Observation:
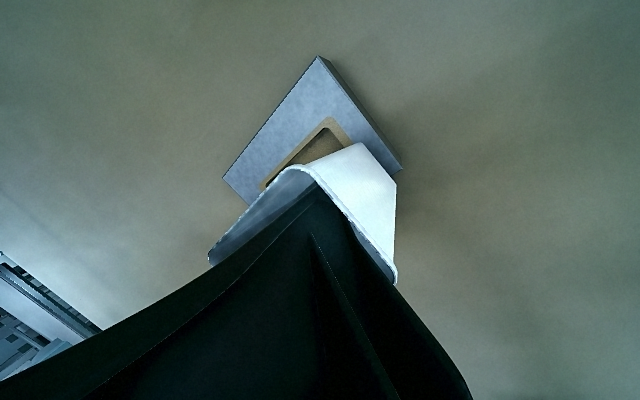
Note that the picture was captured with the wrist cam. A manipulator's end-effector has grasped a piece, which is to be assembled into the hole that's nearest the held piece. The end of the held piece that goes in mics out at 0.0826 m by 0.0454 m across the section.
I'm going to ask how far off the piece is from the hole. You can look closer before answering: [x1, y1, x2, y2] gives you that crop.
[240, 50, 520, 330]
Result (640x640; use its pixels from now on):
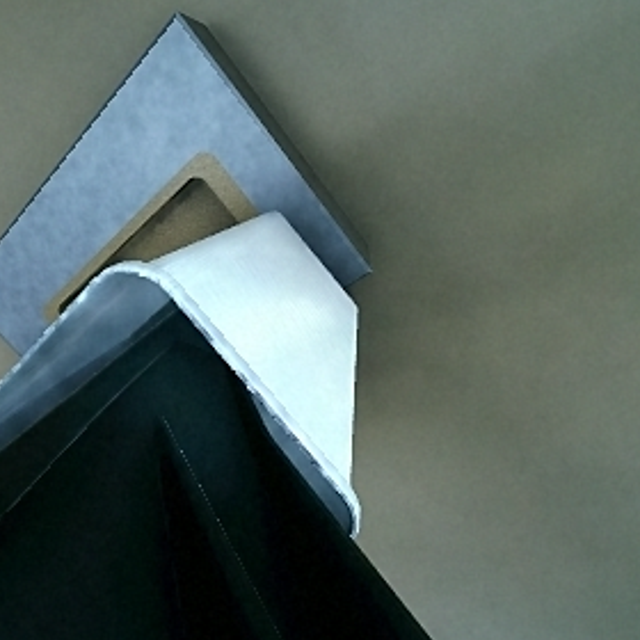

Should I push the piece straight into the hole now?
No. Swing the piece's rear end 5.0 degrees to the right and 4.0 degrees toward the bottom of the picture, pivoting on its leading end. Turn it 3.0 degrees clockwise, as seen from its rear end. Shift the piece 28 mm to the left and 7 mm toward the top of the picture. Then slide it straight in.

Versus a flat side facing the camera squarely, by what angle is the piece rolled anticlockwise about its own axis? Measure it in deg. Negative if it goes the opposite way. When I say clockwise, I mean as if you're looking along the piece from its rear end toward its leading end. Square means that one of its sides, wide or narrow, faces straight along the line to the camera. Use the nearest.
-11.9
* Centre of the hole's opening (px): [158, 299]
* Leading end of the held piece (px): [228, 327]
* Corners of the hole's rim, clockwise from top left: [54, 310], [197, 171], [288, 285], [130, 392]
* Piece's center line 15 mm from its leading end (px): [215, 343]
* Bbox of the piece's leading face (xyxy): [124, 205, 362, 419]
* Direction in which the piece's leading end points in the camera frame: [0.39, -0.39, 0.84]
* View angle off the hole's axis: 31.2 degrees
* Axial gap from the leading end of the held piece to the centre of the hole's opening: 3 mm
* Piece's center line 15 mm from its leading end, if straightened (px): [218, 346]
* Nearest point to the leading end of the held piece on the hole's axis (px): [156, 301]
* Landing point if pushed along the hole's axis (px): [229, 324]
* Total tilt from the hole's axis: 6.4 degrees
